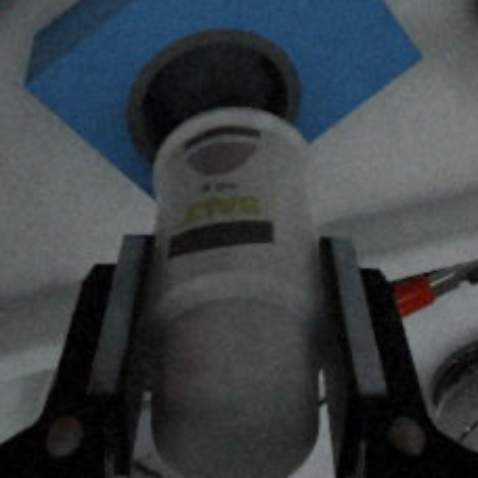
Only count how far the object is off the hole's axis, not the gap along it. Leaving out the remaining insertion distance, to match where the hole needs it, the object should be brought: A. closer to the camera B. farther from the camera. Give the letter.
A

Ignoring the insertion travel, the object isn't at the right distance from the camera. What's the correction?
Bring it closer to the camera.

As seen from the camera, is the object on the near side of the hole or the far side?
far

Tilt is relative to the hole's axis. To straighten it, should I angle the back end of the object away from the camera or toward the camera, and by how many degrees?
Away from the camera, 3 degrees

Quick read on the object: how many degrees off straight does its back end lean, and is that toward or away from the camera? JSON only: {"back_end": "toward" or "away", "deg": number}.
{"back_end": "toward", "deg": 3}

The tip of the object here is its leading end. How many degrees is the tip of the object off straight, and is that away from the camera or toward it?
3°, away from the camera

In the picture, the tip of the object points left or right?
right

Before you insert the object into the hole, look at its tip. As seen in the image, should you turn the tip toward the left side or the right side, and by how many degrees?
The left side, 11 degrees

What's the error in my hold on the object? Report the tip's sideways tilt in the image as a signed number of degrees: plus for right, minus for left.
11°
